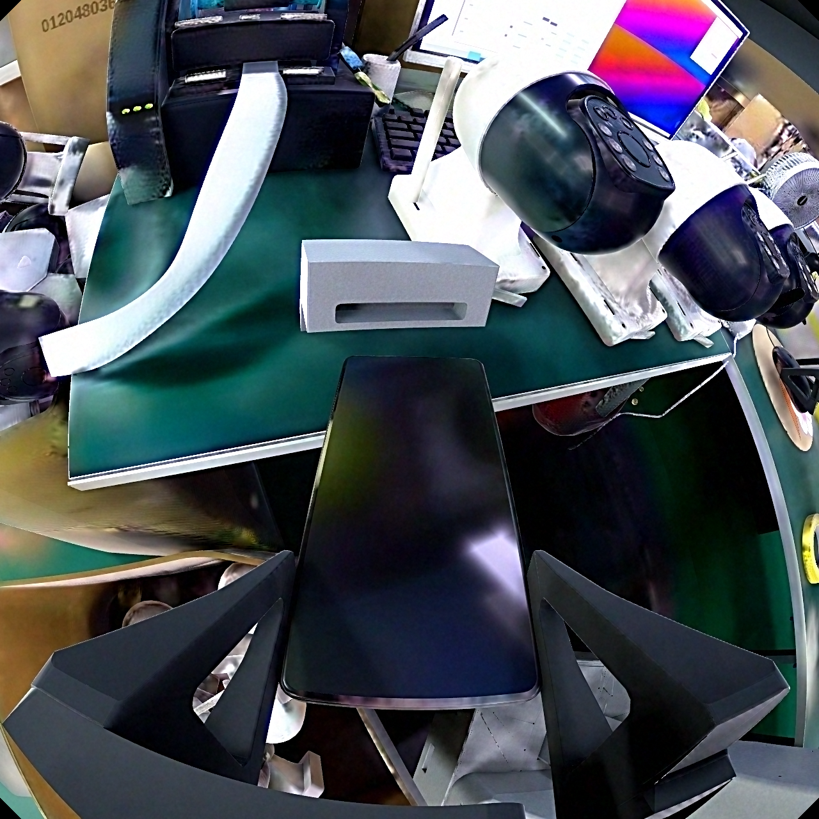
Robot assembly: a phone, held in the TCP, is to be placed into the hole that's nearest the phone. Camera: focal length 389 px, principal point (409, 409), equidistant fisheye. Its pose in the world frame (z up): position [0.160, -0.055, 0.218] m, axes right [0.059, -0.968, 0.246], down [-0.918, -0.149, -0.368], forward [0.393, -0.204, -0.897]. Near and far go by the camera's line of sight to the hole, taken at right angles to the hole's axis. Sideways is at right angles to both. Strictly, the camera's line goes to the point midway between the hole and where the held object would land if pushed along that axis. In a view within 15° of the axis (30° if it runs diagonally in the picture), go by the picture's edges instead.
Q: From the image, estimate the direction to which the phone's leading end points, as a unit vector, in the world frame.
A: [0.89, -0.07, -0.44]
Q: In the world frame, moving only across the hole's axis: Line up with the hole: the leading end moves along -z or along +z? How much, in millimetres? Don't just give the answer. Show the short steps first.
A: Move right ≈ 10.4 mm, along [0.50, -0.72, 0.49]
Move farther from the camera ≈ -19.1 mm, along [-0.23, -0.65, -0.72]
z: 10.4 × 0.49 + -19.1 × -0.72 = 18.8 mm
Answer: +z, 18.8 mm
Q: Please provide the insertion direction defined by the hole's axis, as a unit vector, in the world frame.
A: [0.84, 0.24, -0.49]
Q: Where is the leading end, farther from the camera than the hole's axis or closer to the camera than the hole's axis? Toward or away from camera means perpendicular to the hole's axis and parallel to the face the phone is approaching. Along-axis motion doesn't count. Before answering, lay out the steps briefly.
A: Leading end at (413, 362), hole at (404, 311)
Gap along the axis ≈ 16.1 mm
Pushed straight in, it lands at (404, 347)
Its miss has a component of 29.8 px farther from the camera
Scale that way ≈ 1.56 px/mm
Offset = 29.8 / 1.56 = 19.1 mm
Answer: Farther
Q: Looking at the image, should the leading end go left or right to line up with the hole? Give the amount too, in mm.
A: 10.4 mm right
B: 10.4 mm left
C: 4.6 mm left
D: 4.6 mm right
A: A
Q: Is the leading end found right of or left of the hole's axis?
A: Left
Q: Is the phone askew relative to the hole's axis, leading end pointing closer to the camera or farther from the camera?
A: Farther
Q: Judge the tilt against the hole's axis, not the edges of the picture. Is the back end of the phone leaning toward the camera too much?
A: Yes
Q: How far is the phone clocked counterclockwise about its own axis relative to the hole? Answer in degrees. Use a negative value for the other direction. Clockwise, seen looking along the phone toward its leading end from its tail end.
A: +6
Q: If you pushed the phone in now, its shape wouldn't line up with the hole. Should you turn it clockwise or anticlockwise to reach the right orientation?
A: Turn it clockwise.
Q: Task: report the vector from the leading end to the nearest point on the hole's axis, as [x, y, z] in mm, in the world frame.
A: [9.6, 5.0, 18.8]
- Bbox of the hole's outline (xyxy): [334, 302, 468, 323]
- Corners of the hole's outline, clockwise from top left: (335, 303), (468, 302), (464, 320), (334, 323)
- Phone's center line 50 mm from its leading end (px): (413, 429)
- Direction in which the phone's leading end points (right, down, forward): [0.01, -0.65, 0.76]
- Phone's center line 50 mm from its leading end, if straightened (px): (450, 426)
